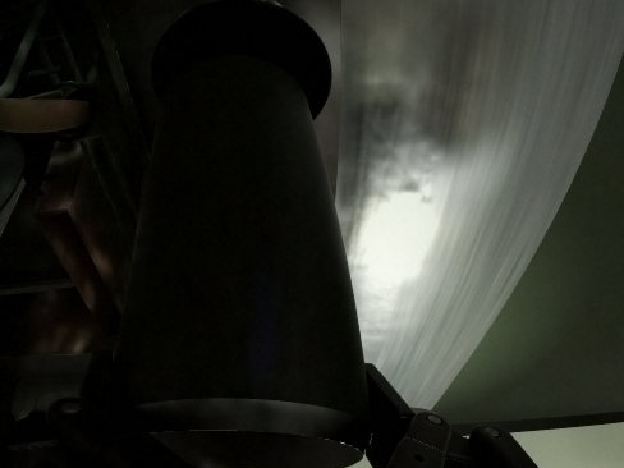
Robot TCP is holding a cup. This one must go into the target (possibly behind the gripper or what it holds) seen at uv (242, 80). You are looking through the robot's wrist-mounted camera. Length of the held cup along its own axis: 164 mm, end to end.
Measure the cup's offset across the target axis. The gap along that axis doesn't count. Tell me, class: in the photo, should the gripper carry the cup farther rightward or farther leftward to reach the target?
It should carry it farther rightward.

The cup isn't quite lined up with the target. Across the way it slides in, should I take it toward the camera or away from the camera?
toward

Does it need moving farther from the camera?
No.

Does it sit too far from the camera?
Yes.

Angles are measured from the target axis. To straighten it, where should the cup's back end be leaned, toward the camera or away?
It should be leaned toward the camera.

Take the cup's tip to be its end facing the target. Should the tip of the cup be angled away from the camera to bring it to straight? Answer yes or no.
yes
